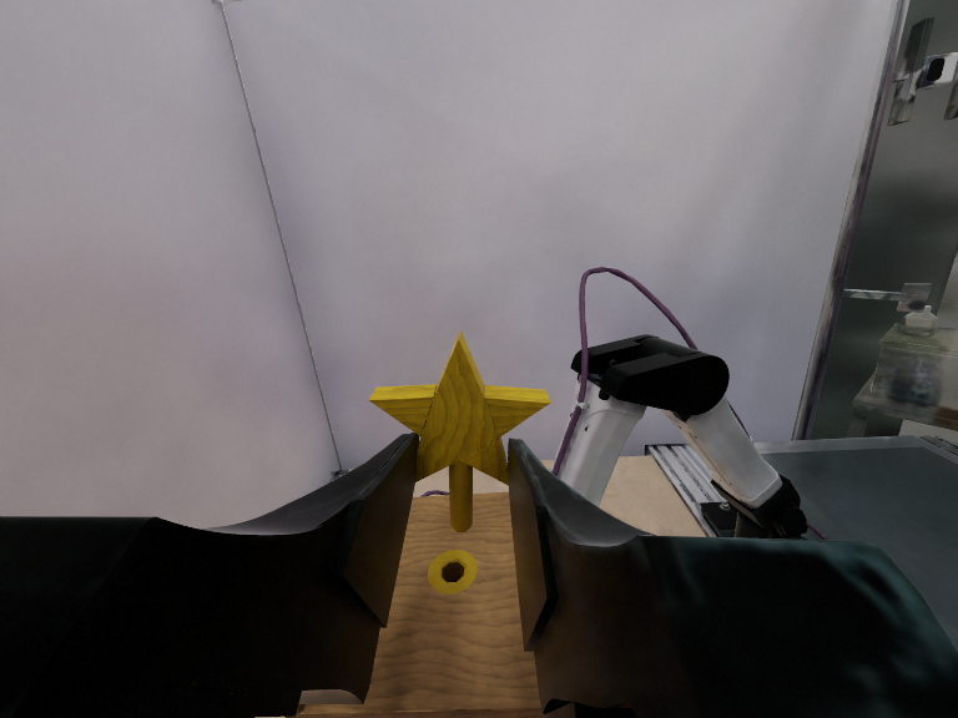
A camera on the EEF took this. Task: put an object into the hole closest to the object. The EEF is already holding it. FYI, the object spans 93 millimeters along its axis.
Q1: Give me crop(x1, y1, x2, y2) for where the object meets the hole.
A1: crop(360, 460, 540, 640)
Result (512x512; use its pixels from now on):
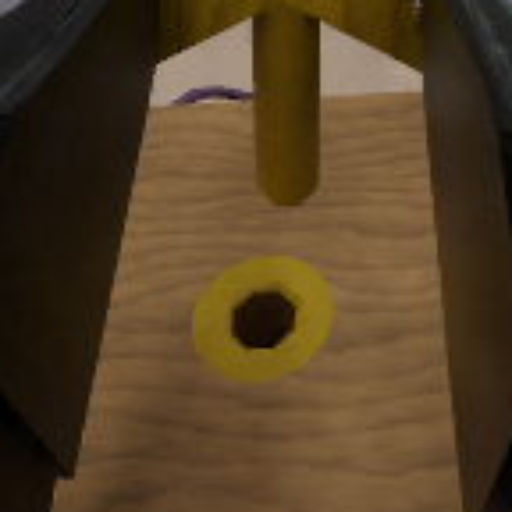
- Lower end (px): (288, 187)
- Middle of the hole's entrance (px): (262, 314)
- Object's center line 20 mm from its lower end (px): (287, 90)
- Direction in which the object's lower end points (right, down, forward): [-0.01, 0.93, 0.38]
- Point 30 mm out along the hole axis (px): (240, 172)
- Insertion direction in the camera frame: [0.10, 0.94, 0.32]
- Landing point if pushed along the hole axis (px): (305, 310)

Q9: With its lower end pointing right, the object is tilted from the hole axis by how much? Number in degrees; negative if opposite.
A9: -5

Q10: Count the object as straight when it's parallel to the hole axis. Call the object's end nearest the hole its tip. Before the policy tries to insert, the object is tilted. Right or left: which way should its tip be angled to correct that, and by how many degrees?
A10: Right, 5 degrees

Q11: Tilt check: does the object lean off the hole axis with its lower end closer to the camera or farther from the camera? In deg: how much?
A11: 5 deg farther

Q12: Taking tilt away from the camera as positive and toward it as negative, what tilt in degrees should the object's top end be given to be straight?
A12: +5°
